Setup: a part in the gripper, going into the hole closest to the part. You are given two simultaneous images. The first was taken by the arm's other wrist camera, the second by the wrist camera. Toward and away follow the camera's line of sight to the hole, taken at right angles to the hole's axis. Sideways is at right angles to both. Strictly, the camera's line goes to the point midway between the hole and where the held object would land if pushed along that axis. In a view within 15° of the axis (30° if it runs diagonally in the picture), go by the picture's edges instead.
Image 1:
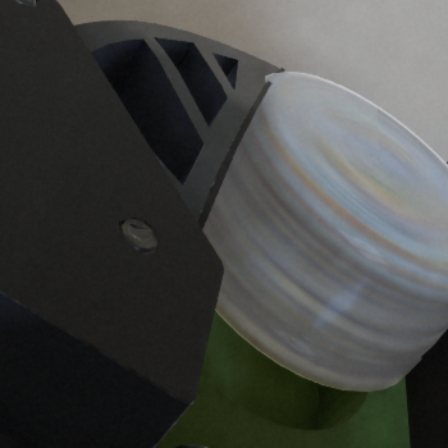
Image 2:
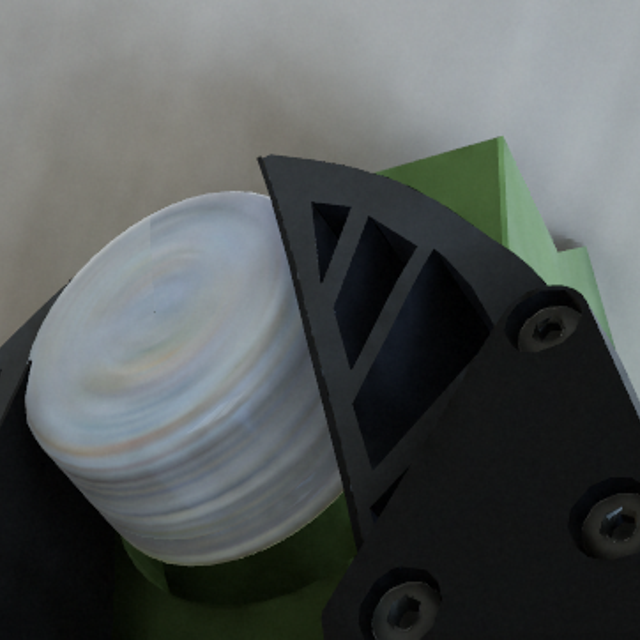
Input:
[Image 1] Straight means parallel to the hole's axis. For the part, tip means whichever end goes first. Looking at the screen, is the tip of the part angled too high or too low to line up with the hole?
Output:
Too low
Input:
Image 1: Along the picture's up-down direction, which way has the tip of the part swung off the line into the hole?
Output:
Downward
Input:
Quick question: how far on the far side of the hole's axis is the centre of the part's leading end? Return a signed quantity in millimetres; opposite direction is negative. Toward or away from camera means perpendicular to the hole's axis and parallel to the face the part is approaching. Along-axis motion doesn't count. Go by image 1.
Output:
-2
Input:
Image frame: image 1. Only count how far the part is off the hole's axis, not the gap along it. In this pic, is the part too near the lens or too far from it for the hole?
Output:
Too near
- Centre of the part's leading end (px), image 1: (292, 266)
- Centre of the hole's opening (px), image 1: (253, 287)
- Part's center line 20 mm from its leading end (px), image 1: (376, 165)
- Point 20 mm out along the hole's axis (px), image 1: (340, 200)
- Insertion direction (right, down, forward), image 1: [-0.58, 0.70, 0.41]
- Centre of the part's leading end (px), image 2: (248, 416)
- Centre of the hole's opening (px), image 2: (268, 444)
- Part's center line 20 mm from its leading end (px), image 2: (157, 316)
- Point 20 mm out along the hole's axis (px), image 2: (194, 347)
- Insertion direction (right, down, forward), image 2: [0.46, 0.67, 0.58]
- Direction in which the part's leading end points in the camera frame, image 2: [0.52, 0.65, 0.55]
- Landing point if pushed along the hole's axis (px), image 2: (278, 454)
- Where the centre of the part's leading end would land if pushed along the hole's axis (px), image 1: (257, 300)
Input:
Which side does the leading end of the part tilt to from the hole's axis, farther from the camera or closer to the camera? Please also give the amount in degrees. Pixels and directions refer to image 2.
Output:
Closer, 3°
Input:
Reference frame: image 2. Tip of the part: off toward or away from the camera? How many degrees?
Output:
Toward, 3°
